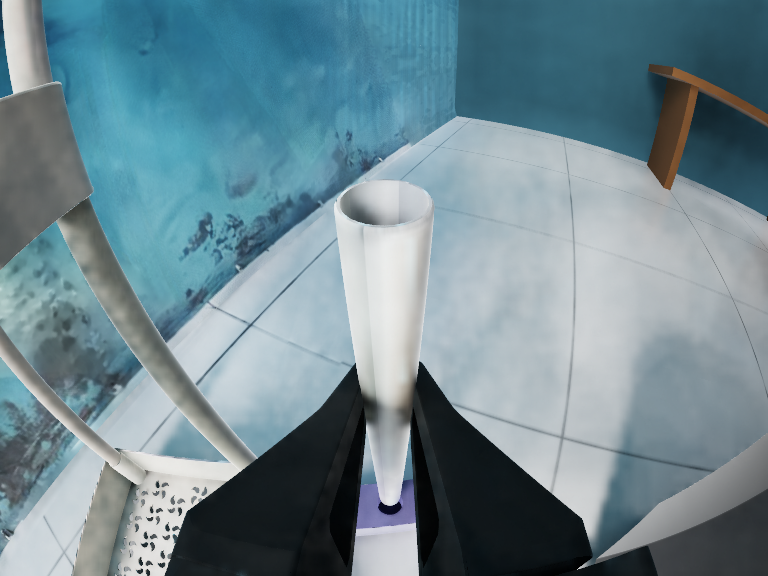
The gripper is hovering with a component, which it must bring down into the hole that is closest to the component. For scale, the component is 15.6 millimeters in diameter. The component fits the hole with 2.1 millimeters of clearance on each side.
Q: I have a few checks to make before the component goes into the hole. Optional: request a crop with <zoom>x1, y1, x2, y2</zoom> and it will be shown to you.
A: <zoom>330, 430, 430, 530</zoom>
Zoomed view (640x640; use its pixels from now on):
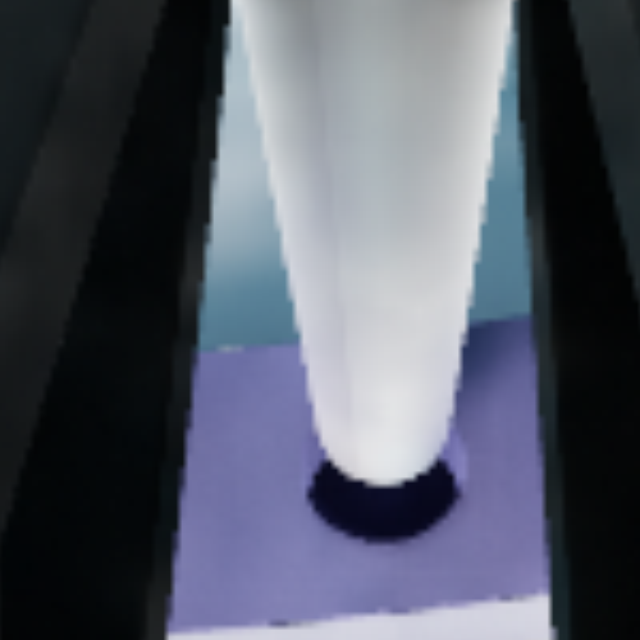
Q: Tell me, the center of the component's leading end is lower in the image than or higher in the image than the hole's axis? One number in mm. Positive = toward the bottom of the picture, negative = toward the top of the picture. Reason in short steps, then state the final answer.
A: Leading end at (383, 423), hole at (382, 466)
Gap along the axis ≈ 0.8 mm
Pushed straight in, it lands at (383, 424)
Its miss has a component of 41.2 px toward the top of the picture
Scale that way ≈ 7.62 px/mm
Offset = 41.2 / 7.62 = 5.4 mm
Answer: -5.4
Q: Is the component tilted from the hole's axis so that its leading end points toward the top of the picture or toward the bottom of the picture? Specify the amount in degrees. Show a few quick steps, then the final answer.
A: Leading end at (383, 423)
50 mm back along its center line: (382, 345)
If it were straight, that would be at (380, 313)
The difference has a component of 31.5 px toward the bottom of the picture
At about 9.13 px/mm, that's 31.5 / 9.13 = 3.5 mm
Its rear end leans asin(3.5 / 50) = 4° that way, so its leading end points toward the top of the picture
Answer: 4° up
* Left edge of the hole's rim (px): (298, 466)
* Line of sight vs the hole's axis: 12°
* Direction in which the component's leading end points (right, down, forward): [0.02, 0.70, 0.71]
